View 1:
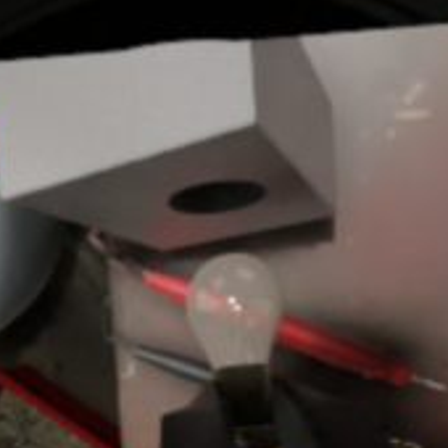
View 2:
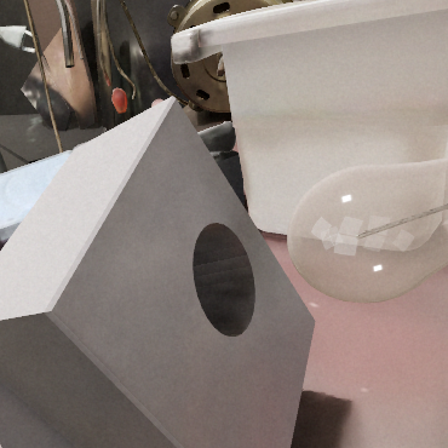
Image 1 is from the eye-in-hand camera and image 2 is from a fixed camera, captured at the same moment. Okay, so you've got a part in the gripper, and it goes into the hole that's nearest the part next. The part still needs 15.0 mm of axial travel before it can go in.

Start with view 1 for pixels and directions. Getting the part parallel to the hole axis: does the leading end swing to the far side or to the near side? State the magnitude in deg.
8 deg to the near side
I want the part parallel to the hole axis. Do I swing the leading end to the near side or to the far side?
Near side
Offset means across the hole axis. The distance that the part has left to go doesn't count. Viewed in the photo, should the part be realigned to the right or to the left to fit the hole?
Left
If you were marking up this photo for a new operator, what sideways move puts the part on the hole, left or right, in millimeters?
Left, 2.4 mm
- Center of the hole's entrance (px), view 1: [216, 198]
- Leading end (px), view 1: [230, 256]
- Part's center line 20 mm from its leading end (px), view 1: [237, 332]
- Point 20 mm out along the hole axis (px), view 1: [222, 277]
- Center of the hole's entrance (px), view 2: [226, 279]
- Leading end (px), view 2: [296, 257]
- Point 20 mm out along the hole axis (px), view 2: [320, 262]
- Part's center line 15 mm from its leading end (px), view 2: [377, 229]
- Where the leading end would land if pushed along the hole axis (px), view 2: [228, 270]
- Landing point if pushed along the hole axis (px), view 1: [226, 196]
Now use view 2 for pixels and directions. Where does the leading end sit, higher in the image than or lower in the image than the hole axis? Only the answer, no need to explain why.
Higher
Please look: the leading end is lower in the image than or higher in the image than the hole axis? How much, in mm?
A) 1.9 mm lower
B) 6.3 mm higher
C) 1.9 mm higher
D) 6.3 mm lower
C
